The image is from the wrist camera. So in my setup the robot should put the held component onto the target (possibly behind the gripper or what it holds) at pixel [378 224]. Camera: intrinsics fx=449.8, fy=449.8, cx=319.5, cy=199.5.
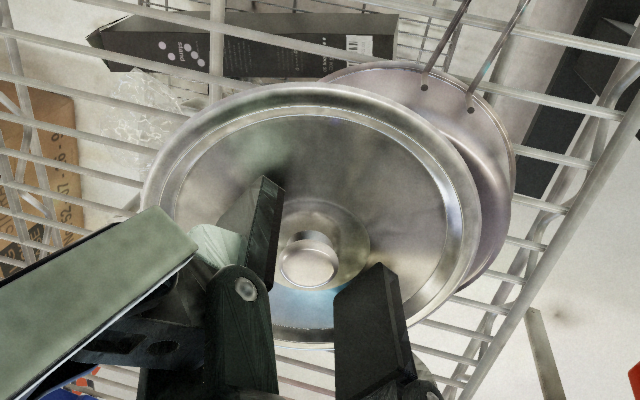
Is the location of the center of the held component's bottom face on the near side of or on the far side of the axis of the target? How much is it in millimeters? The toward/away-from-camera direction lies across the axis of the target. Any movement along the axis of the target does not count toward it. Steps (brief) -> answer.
Leading end at x=310, y=238, target at x=378, y=224
Gap along the axis ≈ 25.0 mm
Pushed straight on, it lands at x=325, y=195
Its miss has a component of 15.2 px to the near side
Scale that way ≈ 2.35 px/mm
Offset = 15.2 / 2.35 = 6.5 mm
So: Near side, 6.5 mm
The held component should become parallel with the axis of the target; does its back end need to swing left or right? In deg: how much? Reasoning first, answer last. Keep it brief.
Leading end at x=310, y=238
10 mm back along its center line: x=308, y=261
If it were straight, that would be at x=302, y=259
The difference has a component of 6.2 px right
At about 3.51 px/mm, that's 6.2 / 3.51 = 1.8 mm
Its back end leans asin(1.8 / 10) = 10° that way, so its leading end points left
So: Left, 10°
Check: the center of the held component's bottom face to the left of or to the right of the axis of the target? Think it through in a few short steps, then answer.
Leading end at x=310, y=238, target at x=378, y=224
Gap along the axis ≈ 25.0 mm
Pushed straight on, it lands at x=325, y=195
Its miss has a component of 58.3 px left
Scale that way ≈ 2.86 px/mm
Offset = 58.3 / 2.86 = 20.4 mm
So: Left
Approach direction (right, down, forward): [0.20, -0.53, 0.82]
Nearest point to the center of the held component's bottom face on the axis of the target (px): x=371, y=271
